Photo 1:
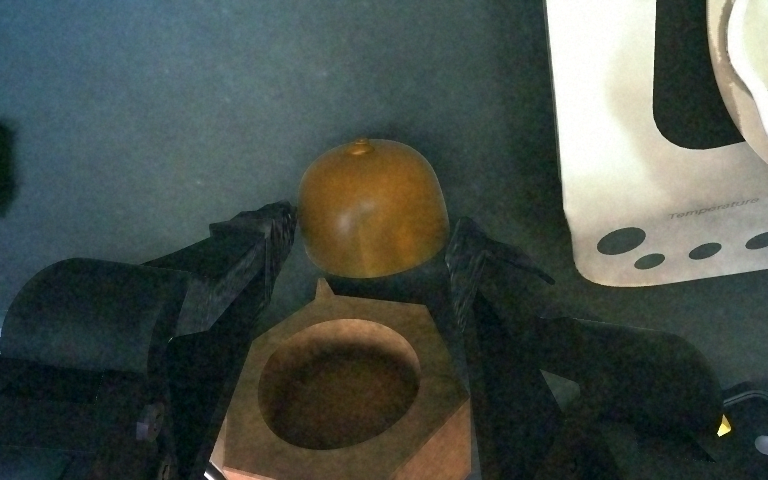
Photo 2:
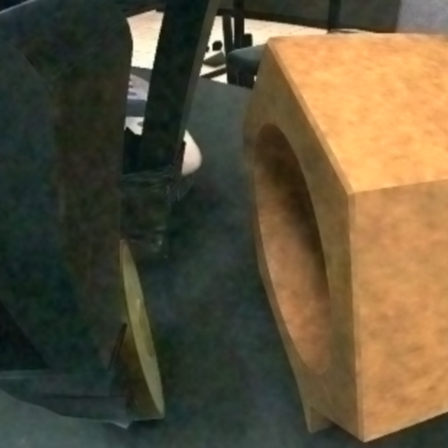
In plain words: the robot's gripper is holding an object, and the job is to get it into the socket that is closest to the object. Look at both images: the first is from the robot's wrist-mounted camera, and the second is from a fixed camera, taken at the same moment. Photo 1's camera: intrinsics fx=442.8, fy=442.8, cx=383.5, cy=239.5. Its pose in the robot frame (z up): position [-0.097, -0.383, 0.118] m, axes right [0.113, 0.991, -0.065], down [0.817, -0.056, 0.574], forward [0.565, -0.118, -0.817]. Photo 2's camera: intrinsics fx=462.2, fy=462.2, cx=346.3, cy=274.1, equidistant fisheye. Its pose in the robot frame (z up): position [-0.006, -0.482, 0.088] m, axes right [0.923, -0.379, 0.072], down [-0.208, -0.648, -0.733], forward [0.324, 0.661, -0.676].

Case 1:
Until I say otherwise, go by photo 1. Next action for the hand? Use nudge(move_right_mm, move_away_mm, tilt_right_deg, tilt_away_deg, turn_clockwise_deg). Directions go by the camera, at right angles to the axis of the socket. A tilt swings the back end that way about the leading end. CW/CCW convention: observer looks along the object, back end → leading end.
nudge(-20.1, -23.1, 1, 1, 0)
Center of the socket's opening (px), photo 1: (339, 373)
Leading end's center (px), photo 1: (376, 234)
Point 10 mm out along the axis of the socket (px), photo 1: (333, 351)
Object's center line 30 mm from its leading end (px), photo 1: (362, 146)
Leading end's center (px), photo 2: (147, 326)
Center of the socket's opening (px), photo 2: (284, 248)
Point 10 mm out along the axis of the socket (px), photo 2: (235, 259)
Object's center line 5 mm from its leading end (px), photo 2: (128, 330)
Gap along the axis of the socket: 32.7 mm
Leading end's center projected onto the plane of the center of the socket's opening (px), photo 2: (271, 298)
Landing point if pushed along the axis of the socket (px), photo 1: (388, 309)
